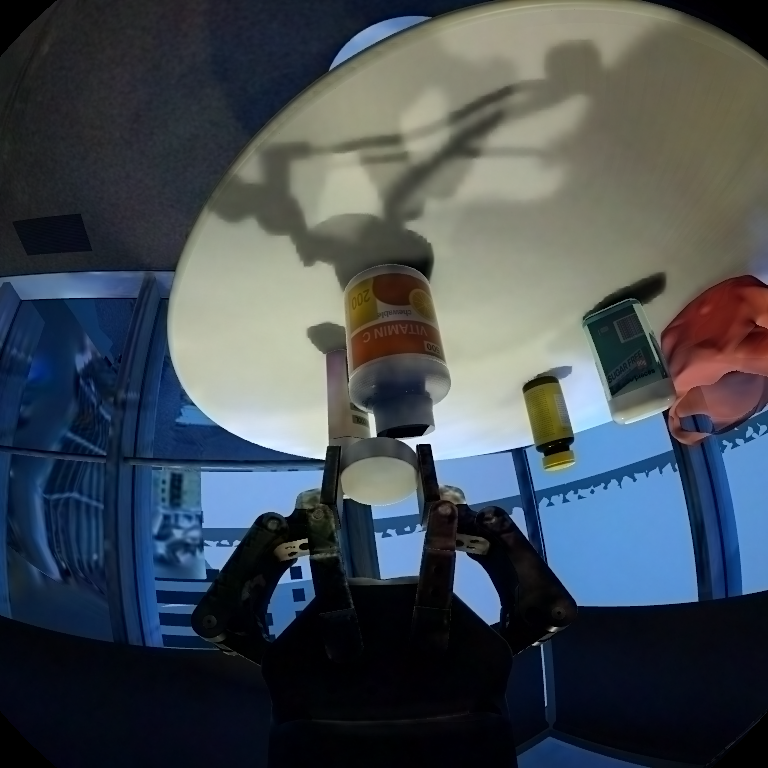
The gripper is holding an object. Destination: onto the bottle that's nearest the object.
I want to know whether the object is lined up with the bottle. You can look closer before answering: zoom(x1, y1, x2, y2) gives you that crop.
zoom(270, 340, 490, 560)
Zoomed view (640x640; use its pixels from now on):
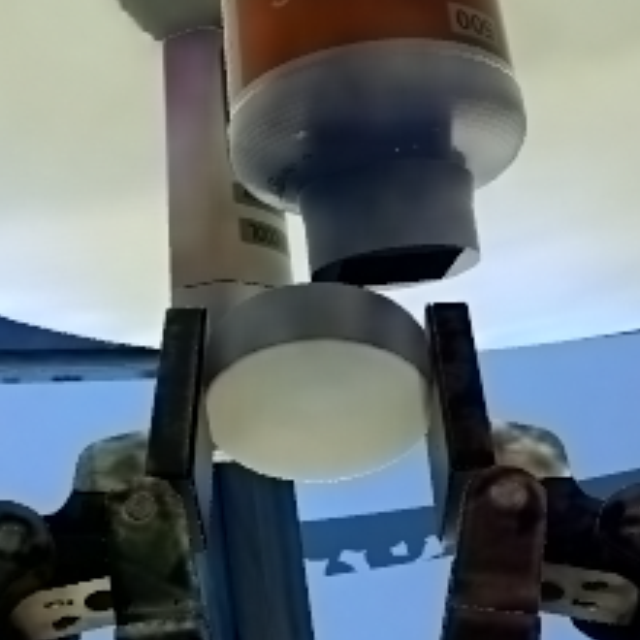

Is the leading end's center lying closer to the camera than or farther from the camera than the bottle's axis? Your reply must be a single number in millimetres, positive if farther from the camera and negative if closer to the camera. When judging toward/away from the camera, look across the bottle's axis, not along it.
-1.1

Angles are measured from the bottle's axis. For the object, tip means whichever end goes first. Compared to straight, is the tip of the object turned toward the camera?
No
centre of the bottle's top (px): [395, 270]
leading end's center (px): [316, 362]
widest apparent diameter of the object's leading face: 225 px
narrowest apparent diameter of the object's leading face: 148 px
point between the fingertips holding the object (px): [316, 340]
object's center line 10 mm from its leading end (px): [318, 406]
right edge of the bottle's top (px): [481, 259]
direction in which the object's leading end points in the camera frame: [-0.04, -0.57, 0.82]
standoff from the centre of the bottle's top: 15.3 mm
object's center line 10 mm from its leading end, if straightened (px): [322, 418]
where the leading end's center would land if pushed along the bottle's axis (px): [308, 278]
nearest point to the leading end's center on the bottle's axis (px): [406, 353]
